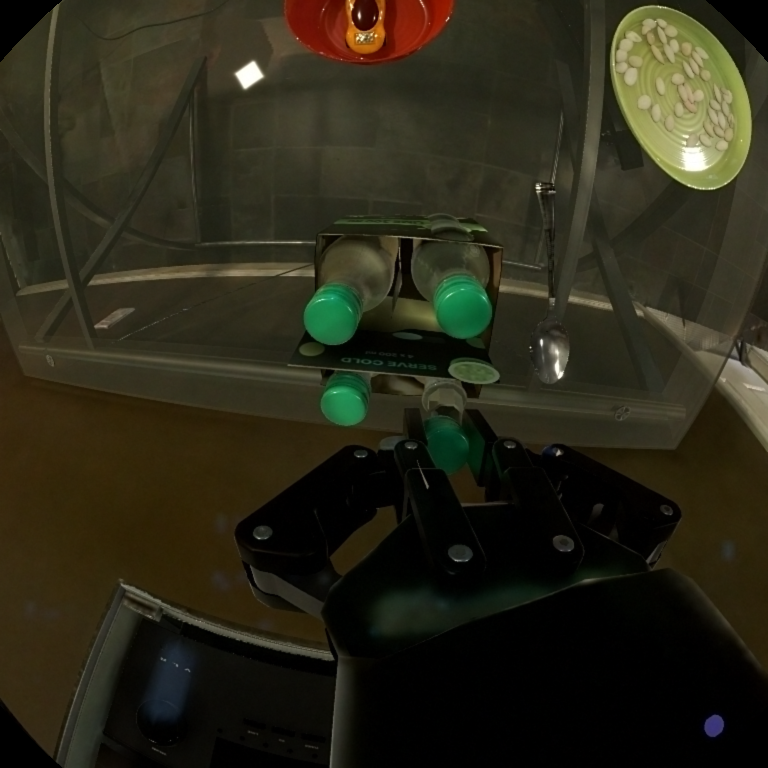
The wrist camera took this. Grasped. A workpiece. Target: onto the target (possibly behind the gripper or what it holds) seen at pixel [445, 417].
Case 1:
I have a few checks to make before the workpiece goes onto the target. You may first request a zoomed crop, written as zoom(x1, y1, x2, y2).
zoom(380, 390, 480, 490)
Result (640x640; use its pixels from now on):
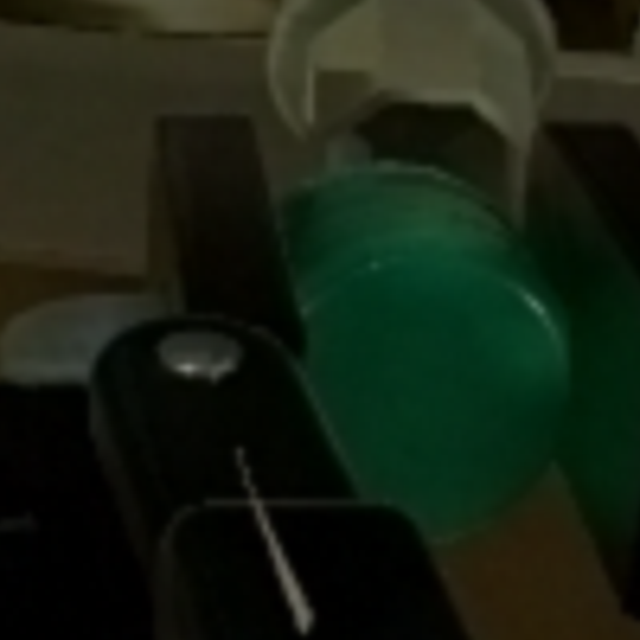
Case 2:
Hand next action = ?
Swing the workpiece's back end 8.9° left and 20.8° away from the camera, pivoting on its leading end. Shift the workpiece 4.4 mm right. Then guide it straight on.
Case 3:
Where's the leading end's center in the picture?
(374, 312)
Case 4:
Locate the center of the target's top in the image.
(420, 178)
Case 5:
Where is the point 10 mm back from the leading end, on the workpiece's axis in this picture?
(396, 364)
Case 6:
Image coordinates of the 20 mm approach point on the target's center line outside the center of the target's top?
(433, 348)
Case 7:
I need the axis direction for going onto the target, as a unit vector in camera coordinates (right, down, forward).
[0.09, -0.58, 0.81]
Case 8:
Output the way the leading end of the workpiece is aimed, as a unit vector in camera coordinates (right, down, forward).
[-0.02, -0.24, 0.97]
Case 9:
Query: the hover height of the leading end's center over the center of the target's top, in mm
15.7
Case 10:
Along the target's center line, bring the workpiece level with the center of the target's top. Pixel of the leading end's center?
(368, 180)
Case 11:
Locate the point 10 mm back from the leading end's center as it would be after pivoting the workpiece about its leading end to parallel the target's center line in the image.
(378, 404)
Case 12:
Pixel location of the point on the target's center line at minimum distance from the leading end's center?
(430, 310)
